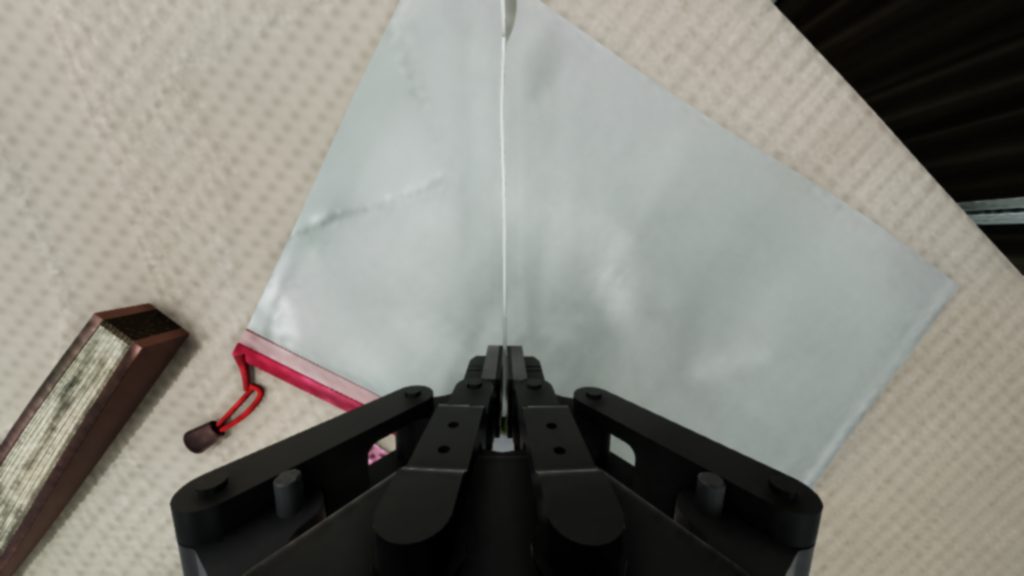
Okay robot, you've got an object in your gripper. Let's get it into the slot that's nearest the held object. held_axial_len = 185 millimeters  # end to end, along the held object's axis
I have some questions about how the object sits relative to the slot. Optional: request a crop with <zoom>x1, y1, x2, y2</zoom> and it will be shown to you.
<zoom>430, 330, 590, 490</zoom>
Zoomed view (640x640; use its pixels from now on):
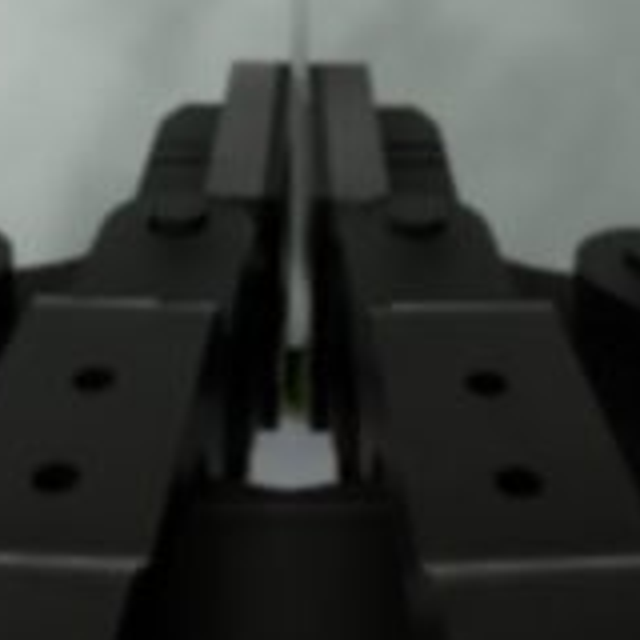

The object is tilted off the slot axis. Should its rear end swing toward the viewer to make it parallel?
no

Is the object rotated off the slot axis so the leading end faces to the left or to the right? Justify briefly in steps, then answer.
Leading end at x=295, y=341
30 mm back along its center line: x=296, y=90
If it were straight, that would be at x=364, y=96
The difference has a component of 67.1 px to the left
At about 9.0 px/mm, that's 67.1 / 9.0 = 7.5 mm
Its rear end leans asin(7.5 / 30) = 14° that way, so its leading end points to the right
Answer: right

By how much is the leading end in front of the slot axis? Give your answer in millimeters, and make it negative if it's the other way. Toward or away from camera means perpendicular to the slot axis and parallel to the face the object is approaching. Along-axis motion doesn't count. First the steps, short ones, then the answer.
Leading end at x=295, y=341, slot at x=293, y=372
Gap along the axis ≈ 5.0 mm
Pushed straight in, it lands at x=284, y=381
Its miss has a component of 11.3 px toward the viewer
Scale that way ≈ 4.37 px/mm
Offset = 11.3 / 4.37 = 2.6 mm
Answer: 2.6

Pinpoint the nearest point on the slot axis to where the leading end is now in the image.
x=304, y=333
